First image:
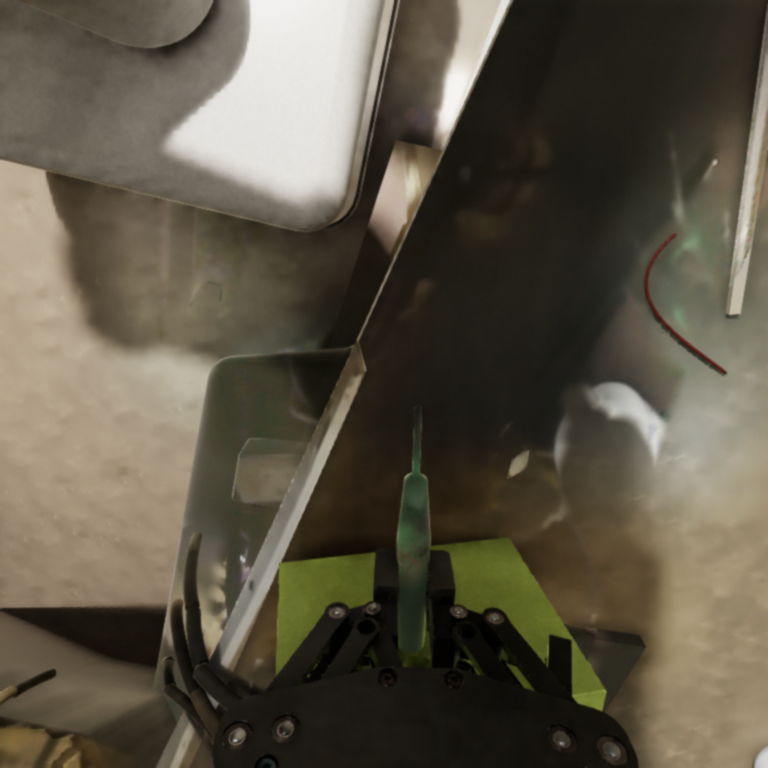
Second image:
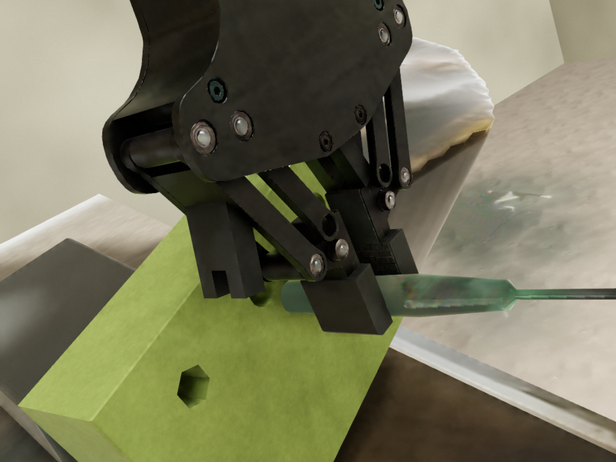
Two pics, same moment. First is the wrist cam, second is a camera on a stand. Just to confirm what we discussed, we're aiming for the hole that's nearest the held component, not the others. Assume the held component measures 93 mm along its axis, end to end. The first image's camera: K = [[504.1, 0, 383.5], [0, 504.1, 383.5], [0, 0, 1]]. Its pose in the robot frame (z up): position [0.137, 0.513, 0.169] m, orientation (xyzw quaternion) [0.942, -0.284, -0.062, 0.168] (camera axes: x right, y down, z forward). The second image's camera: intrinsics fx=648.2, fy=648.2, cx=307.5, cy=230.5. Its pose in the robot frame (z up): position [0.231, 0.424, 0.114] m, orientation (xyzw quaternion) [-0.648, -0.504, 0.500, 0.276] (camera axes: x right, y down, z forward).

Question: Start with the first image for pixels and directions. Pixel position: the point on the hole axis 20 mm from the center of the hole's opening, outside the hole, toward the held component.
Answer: (420, 626)
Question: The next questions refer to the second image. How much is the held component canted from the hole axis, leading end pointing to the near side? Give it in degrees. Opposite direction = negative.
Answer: 0
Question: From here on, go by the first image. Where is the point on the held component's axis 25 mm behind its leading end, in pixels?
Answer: (412, 588)
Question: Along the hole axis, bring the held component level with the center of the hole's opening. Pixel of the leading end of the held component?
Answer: (409, 656)
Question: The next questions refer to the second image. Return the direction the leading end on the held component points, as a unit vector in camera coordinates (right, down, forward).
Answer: [-0.76, 0.07, 0.64]
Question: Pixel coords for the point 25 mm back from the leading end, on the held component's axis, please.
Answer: (357, 296)
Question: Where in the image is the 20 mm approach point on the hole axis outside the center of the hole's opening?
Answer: (313, 286)
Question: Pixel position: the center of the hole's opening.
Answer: (261, 287)
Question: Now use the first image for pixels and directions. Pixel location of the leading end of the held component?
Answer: (410, 643)
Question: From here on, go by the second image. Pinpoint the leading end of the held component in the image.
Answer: (289, 296)
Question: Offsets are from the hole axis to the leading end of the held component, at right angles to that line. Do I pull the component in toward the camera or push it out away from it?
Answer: Pull it in toward the camera, 5.3 mm.
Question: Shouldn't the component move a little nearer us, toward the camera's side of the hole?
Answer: Yes
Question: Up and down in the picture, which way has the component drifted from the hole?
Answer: Down
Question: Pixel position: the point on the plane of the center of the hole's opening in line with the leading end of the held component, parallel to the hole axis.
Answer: (274, 296)
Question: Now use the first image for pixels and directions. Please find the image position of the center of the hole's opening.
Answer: (418, 669)
